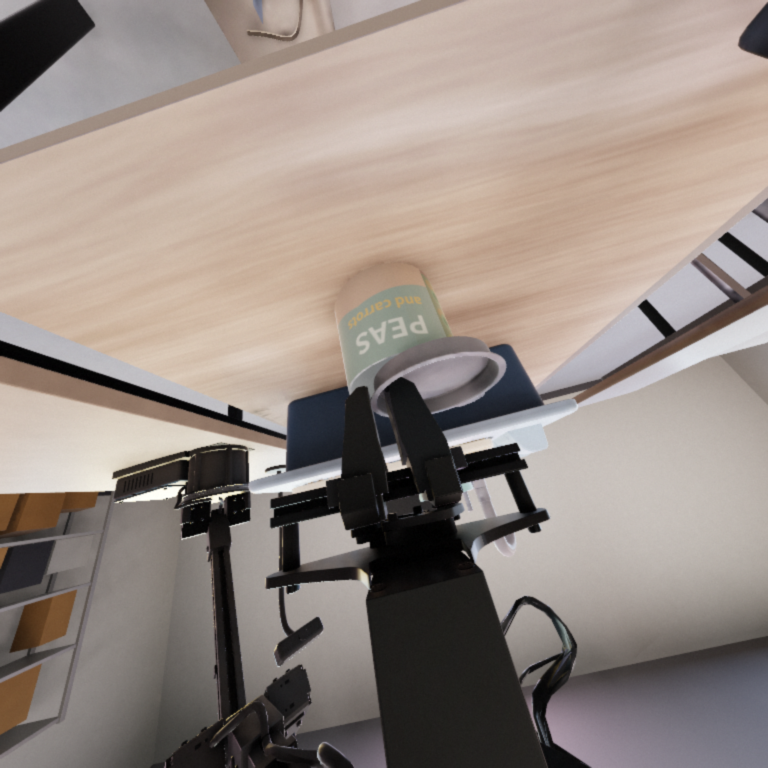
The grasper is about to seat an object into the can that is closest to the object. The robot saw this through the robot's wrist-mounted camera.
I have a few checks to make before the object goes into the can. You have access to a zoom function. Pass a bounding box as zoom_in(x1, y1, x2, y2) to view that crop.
zoom_in(290, 190, 570, 470)
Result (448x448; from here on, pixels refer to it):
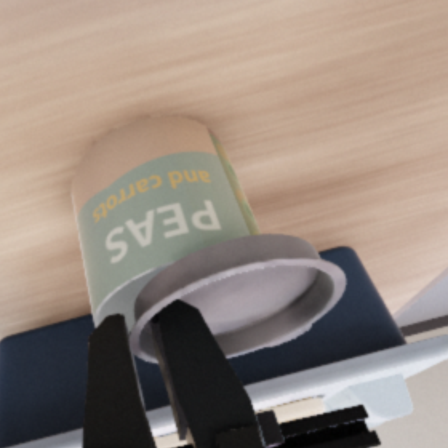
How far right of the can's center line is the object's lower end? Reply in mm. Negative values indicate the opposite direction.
13
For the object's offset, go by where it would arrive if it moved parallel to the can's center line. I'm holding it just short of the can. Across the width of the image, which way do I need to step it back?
To the left.
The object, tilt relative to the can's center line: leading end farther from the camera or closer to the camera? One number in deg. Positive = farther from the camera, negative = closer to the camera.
2
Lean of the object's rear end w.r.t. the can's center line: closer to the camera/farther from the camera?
closer
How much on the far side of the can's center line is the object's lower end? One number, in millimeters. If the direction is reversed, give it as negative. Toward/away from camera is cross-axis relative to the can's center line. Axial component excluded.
-5
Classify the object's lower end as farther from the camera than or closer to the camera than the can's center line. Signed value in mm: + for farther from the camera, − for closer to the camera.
-5
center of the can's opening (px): (186, 306)
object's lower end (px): (224, 294)
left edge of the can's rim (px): (103, 332)
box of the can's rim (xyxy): [97, 254, 274, 342]
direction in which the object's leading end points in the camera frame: [-0.21, -0.87, 0.45]
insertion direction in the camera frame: [-0.22, -0.88, 0.41]
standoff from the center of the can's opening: 2 mm
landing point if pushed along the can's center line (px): (222, 288)
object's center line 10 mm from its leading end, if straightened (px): (234, 322)
